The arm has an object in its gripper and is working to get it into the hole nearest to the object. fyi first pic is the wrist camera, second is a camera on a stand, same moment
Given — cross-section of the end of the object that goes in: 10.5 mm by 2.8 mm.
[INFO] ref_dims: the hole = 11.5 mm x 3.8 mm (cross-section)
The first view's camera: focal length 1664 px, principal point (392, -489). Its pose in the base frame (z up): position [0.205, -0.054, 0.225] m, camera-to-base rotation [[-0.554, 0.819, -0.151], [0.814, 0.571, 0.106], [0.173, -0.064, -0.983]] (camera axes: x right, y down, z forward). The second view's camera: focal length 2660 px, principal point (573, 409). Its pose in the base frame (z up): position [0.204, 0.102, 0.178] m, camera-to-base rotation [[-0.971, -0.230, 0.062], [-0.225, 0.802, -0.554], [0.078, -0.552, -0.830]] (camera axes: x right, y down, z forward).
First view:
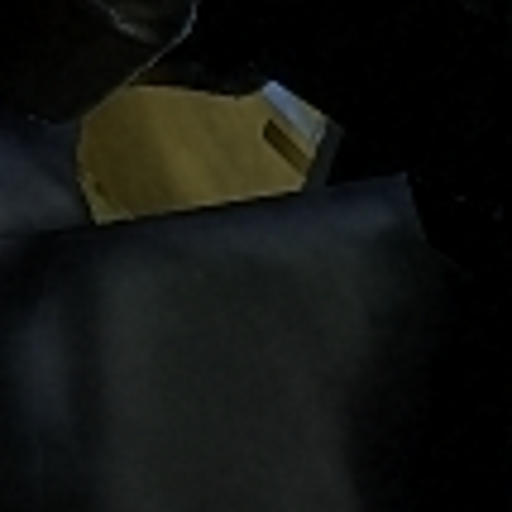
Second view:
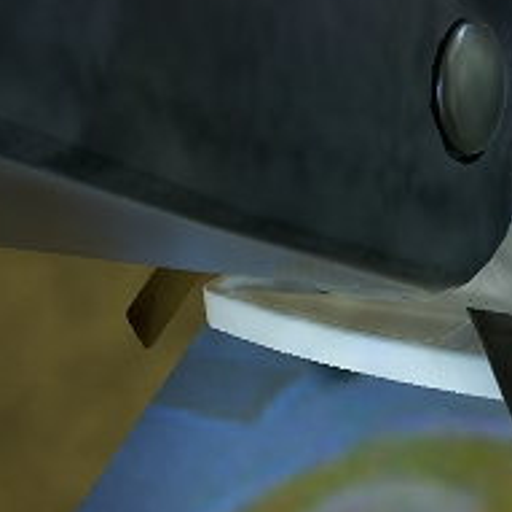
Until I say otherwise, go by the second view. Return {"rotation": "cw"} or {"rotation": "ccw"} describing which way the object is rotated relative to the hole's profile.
{"rotation": "cw"}
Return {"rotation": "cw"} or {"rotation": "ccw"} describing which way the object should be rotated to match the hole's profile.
{"rotation": "ccw"}
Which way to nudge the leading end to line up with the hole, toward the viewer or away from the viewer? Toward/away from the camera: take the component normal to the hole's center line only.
toward
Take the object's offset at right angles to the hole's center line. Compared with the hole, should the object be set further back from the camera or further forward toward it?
Further forward
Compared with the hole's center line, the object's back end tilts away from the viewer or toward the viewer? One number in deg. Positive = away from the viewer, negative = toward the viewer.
0
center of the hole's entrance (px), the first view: (299, 161)
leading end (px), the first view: (319, 144)
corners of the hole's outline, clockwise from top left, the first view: (268, 116), (337, 187), (331, 207), (261, 135)
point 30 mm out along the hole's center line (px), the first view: (492, 10)
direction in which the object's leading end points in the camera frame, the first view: [-0.72, 0.64, 0.25]
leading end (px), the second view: (211, 298)
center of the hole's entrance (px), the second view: (178, 272)
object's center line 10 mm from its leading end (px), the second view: (330, 315)
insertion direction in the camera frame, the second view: [-0.86, -0.13, 0.50]
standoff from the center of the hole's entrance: 2 mm
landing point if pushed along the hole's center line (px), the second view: (186, 295)
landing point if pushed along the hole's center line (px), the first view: (305, 155)
